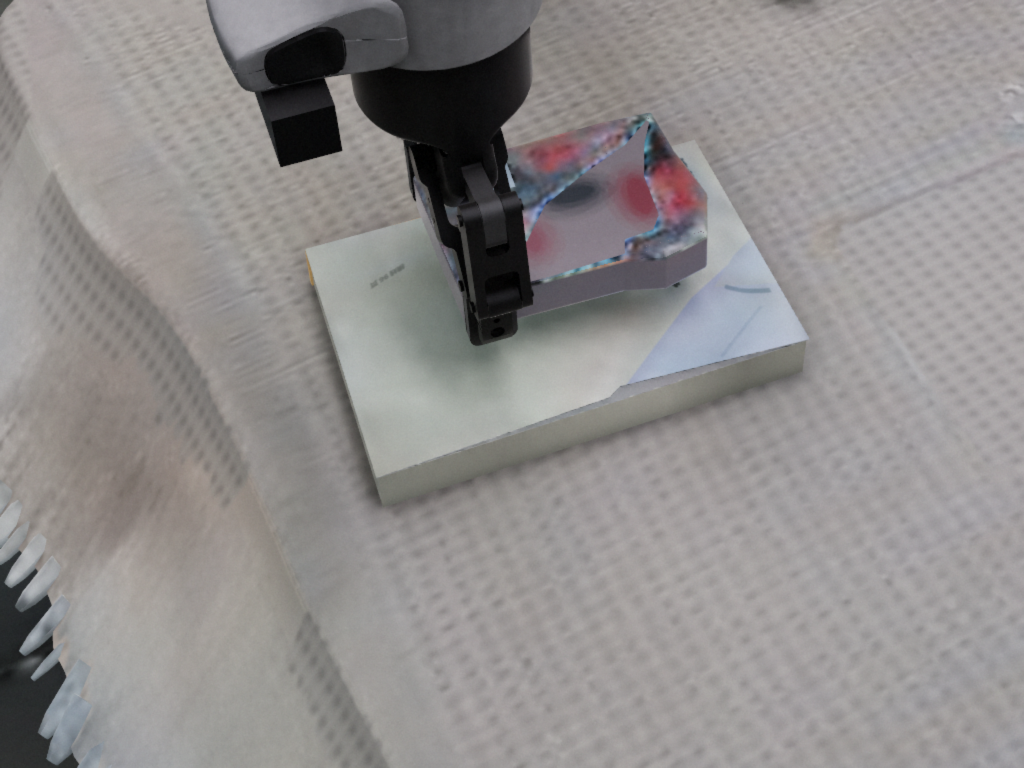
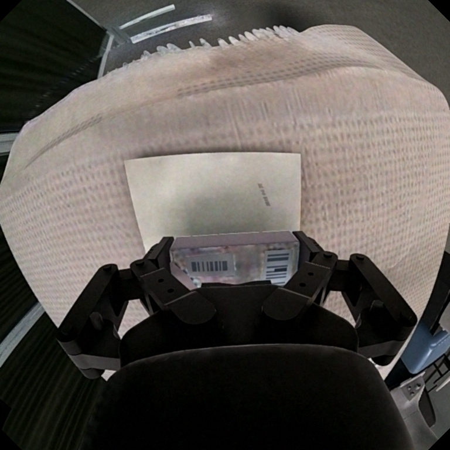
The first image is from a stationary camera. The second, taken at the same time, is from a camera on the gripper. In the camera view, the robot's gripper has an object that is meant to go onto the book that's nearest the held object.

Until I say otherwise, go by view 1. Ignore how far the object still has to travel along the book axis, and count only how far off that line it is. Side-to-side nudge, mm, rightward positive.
-12.3 mm
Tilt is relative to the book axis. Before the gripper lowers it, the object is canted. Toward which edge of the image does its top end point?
Left
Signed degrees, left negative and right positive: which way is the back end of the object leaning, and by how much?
-2°
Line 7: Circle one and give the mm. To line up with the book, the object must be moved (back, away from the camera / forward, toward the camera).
Forward, toward the camera, 12.6 mm
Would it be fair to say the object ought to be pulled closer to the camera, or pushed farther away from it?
pulled
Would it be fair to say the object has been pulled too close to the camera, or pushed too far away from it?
pushed
